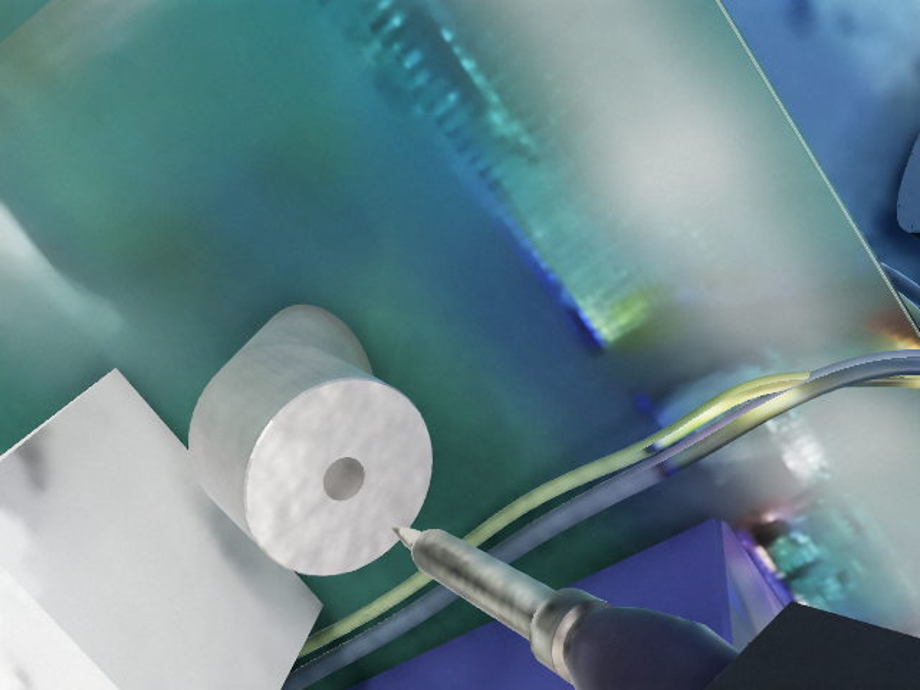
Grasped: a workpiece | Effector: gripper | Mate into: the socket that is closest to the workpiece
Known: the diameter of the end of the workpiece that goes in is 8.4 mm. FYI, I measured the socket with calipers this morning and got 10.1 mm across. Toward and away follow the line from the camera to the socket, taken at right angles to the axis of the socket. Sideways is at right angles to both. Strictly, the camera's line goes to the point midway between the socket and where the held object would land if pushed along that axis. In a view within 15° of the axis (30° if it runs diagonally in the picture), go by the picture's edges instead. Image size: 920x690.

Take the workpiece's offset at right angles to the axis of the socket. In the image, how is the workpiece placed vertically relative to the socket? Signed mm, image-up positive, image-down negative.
-2.0 mm
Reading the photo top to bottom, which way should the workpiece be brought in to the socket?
Toward the top
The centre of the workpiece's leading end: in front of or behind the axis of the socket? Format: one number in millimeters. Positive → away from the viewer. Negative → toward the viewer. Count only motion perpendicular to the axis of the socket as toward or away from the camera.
-0.3
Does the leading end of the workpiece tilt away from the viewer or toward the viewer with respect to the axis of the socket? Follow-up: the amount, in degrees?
7 degrees away
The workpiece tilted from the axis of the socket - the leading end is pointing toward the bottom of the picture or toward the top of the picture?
down
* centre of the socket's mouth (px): (344, 479)
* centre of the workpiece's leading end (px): (393, 527)
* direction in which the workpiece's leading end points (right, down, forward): [-0.49, -0.10, 0.87]
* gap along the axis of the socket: 25.6 mm
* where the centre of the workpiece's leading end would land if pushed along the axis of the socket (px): (337, 485)
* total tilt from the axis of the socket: 7 degrees
